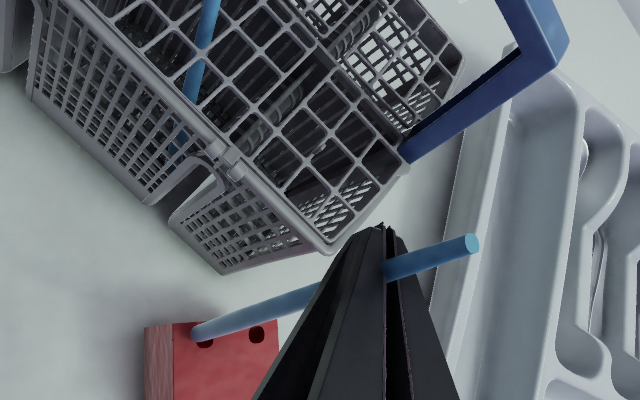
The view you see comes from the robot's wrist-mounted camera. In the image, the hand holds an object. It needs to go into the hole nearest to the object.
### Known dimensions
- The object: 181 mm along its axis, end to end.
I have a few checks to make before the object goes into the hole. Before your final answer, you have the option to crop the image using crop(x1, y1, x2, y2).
crop(150, 280, 250, 380)
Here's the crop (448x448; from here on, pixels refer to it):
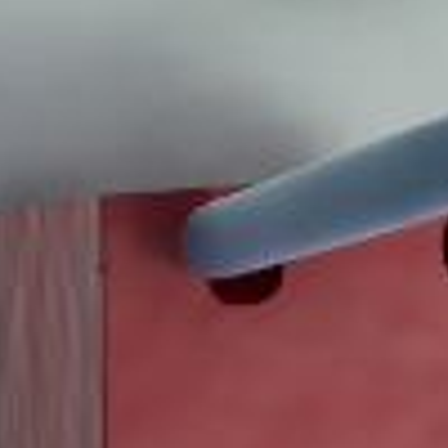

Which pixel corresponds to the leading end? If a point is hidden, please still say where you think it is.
(216, 241)

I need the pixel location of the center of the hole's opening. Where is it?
(245, 264)

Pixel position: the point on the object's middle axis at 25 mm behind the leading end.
(284, 218)

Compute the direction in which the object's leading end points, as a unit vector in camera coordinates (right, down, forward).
[-0.44, 0.30, 0.85]

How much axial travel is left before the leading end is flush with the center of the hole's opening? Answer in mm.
4.1 mm

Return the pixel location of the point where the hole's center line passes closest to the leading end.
(258, 263)

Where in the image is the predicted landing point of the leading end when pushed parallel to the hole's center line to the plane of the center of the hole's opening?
(204, 242)

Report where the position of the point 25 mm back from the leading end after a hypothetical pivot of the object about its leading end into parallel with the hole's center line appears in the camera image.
(302, 234)

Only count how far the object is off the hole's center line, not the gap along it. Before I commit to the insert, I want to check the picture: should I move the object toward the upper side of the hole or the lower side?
Move it toward the lower side in the picture.

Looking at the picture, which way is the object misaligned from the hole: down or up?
Up

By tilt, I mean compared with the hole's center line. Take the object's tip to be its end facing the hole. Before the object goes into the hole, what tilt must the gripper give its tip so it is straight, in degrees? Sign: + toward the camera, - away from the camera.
+3.6°

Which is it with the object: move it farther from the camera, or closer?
Move it farther from the camera, 4.3 mm.

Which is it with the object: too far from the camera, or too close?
Too close to the camera, 4.3 mm.
